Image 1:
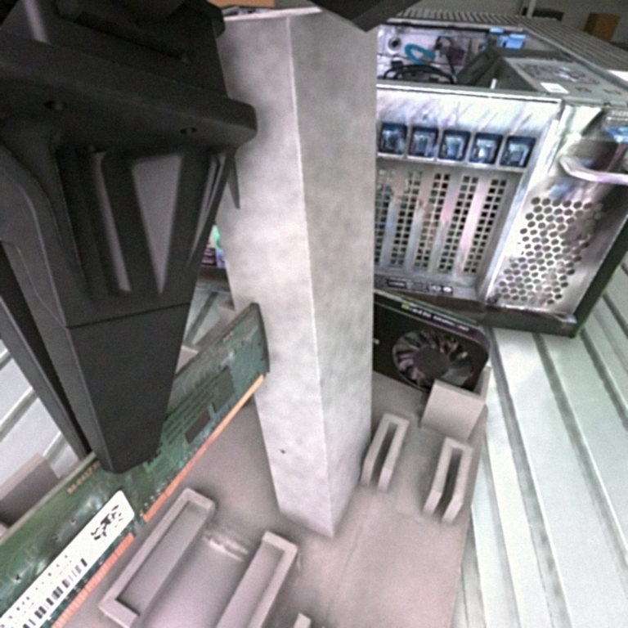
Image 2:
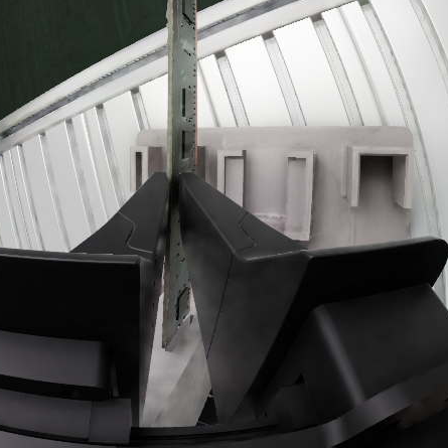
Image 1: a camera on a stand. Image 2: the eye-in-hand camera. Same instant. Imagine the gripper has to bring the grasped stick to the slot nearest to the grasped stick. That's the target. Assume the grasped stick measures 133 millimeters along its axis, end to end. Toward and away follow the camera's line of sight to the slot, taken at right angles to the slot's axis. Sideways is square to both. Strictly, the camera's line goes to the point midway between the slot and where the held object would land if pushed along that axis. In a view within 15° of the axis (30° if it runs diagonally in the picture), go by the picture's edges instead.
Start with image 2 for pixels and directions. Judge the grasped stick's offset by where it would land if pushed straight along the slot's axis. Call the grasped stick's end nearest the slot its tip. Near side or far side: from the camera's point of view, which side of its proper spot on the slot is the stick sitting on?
Near side
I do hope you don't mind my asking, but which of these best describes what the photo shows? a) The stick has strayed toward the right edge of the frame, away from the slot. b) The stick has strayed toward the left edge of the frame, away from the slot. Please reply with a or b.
b
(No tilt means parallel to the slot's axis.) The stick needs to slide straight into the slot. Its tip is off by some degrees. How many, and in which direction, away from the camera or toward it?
2 degrees, away from the camera.
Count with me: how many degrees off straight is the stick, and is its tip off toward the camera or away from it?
2 degrees, away from the camera.
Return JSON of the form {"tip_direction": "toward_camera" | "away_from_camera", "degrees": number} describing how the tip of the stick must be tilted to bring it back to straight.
{"tip_direction": "toward_camera", "degrees": 2}
